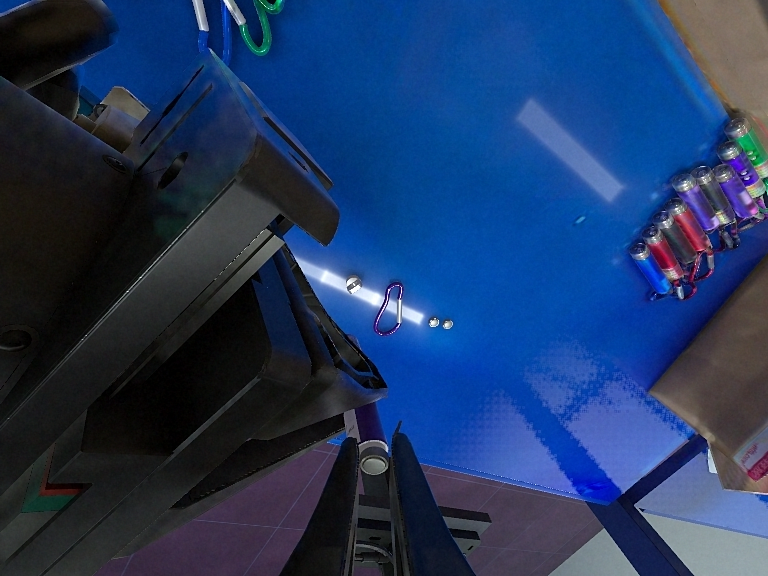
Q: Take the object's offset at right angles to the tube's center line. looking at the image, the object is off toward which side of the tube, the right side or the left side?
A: the right side
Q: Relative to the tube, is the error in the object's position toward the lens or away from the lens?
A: Toward the lens
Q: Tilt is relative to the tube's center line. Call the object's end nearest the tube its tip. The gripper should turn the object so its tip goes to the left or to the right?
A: So the tip goes to the left.
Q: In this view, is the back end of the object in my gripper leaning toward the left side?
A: Yes
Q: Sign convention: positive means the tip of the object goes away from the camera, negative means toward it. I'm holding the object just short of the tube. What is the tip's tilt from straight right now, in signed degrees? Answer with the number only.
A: 5
